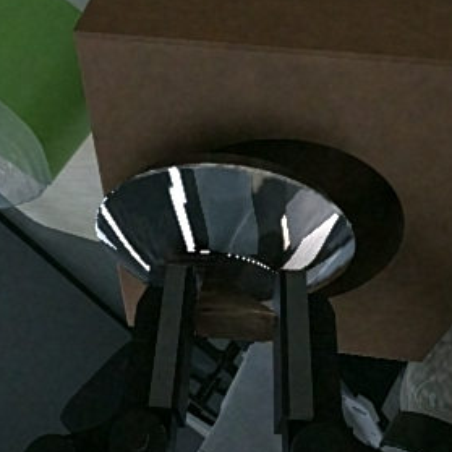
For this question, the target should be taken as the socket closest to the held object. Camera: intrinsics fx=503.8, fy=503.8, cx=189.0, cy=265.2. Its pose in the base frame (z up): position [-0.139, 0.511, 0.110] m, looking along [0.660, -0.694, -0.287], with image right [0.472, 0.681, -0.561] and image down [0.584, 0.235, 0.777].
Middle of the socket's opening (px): [273, 236]
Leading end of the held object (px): [224, 228]
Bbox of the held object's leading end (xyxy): [113, 152, 340, 279]
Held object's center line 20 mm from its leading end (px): [217, 284]
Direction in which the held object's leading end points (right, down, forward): [0.13, -0.87, 0.47]
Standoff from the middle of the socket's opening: 6 mm
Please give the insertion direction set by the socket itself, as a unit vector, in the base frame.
[0.00, -0.50, -0.86]
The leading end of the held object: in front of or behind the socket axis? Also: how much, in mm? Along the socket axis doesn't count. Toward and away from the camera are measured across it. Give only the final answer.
9 mm in front
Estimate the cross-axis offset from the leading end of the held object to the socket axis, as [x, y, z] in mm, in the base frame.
[15.4, 9.1, -5.3]
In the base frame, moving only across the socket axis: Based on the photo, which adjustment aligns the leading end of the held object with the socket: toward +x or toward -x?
+x
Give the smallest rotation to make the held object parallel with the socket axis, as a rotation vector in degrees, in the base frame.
[-4, -7, 4]
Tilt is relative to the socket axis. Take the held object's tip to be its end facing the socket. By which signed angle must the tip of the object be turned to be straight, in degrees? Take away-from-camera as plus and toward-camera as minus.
+9°
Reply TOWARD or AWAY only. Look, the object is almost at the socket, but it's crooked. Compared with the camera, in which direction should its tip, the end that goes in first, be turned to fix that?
AWAY
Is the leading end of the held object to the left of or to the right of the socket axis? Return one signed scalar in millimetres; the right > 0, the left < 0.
-16
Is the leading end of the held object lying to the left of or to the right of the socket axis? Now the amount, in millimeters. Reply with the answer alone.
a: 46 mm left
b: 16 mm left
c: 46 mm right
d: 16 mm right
b
